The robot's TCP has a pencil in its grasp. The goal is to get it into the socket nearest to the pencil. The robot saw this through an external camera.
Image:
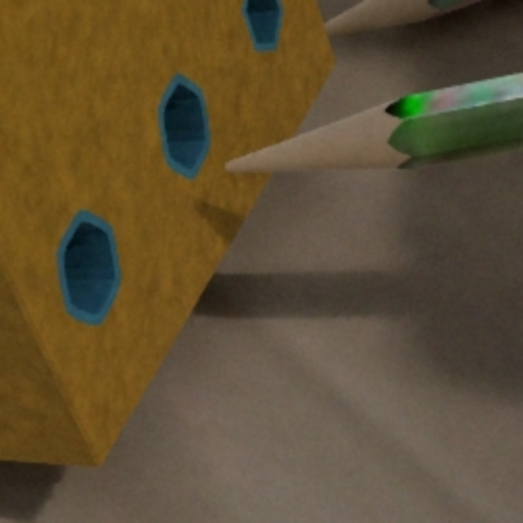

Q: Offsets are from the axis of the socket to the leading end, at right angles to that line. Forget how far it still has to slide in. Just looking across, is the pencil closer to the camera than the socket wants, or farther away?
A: closer
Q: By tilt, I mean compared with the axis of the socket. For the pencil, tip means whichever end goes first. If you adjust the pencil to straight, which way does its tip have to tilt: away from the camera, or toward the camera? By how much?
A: Away from the camera, 11 degrees
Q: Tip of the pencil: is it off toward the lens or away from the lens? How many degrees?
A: Toward the lens, 11°
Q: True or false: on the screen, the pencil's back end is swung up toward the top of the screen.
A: True
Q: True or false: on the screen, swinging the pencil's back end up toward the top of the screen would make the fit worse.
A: True
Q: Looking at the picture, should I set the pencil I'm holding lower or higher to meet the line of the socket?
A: higher
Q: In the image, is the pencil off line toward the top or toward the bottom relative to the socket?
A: Toward the bottom
